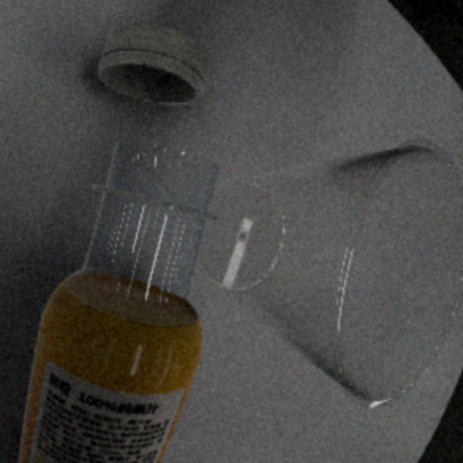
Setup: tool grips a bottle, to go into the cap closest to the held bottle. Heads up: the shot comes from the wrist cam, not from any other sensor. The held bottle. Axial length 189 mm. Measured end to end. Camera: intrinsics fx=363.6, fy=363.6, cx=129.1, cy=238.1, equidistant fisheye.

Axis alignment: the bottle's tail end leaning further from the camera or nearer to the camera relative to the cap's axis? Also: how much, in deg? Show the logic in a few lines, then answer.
If it were straight, the bottle would be seen about 79° from end-on
It's seen about 84° from end-on
Its tail end leans 84 - 79 = 5° further from the camera, so its leading end points nearer to the camera
Answer: further, 5°
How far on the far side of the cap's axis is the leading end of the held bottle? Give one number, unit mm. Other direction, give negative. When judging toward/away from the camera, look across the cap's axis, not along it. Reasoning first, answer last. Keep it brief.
Leading end at (168, 154), cap at (149, 85)
Gap along the axis ≈ 26.7 mm
Pushed straight in, it lands at (186, 74)
Its miss has a component of 18.5 px nearer to the camera
Scale that way ≈ 1.09 px/mm
Offset = 18.5 / 1.09 = 17.0 mm
Answer: -17.0
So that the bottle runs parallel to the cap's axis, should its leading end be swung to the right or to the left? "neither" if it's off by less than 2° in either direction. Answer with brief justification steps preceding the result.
Leading end at (168, 154)
50 mm back along its center line: (128, 310)
If it were straight, that would be at (130, 314)
The difference has a component of 2.3 px to the left
At about 3.21 px/mm, that's 2.3 / 3.21 = 0.7 mm
Its tail end leans asin(0.7 / 50) = 1° that way, so its leading end points to the right
Answer: neither
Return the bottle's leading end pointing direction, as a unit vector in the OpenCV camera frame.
[0.24, -0.96, -0.14]
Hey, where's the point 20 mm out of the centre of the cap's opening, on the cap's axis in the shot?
(136, 136)
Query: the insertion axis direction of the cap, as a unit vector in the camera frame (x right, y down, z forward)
[0.23, -0.97, -0.06]
